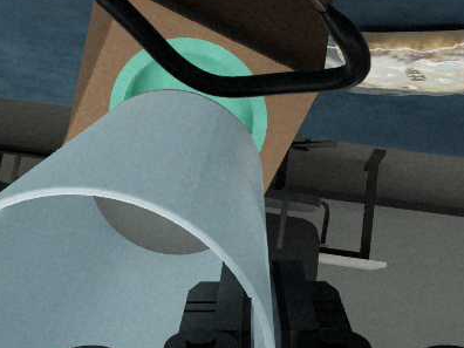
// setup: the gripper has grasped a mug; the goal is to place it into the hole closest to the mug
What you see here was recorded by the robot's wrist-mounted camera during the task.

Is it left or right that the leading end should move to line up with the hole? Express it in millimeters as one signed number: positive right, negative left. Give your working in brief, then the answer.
Leading end at (173, 175), hole at (186, 117)
Gap along the axis ≈ 93.2 mm
Pushed straight in, it lands at (216, 108)
Its miss has a component of 30.0 px right
Scale that way ≈ 2.05 px/mm
Offset = 30.0 / 2.05 = 14.6 mm
Answer: -14.6
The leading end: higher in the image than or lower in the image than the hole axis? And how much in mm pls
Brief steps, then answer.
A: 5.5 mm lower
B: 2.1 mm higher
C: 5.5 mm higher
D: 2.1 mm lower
Leading end at (173, 175), hole at (186, 117)
Gap along the axis ≈ 93.2 mm
Pushed straight in, it lands at (216, 108)
Its miss has a component of 11.1 px up in the image
Scale that way ≈ 2.01 px/mm
Offset = 11.1 / 2.01 = 5.5 mm
Answer: C
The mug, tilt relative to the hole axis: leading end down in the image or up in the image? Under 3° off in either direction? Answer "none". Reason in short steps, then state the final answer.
Leading end at (173, 175)
50 mm back along its center line: (144, 239)
If it were straight, that would be at (133, 237)
The difference has a component of 1.4 px down in the image
At about 3.25 px/mm, that's 1.4 / 3.25 = 0.4 mm
Its rear end leans asin(0.4 / 50) = 0° that way
Answer: none
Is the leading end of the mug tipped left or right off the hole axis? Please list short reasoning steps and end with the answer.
Leading end at (173, 175)
50 mm back along its center line: (144, 239)
If it were straight, that would be at (133, 237)
The difference has a component of 10.4 px right
At about 3.46 px/mm, that's 10.4 / 3.46 = 3.0 mm
Its rear end leans asin(3.0 / 50) = 3° that way, so its leading end points left
Answer: left
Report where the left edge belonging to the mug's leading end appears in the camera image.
(85, 172)
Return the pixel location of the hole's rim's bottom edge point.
(187, 180)
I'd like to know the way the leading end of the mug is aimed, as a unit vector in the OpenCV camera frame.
[0.10, -0.30, 0.95]
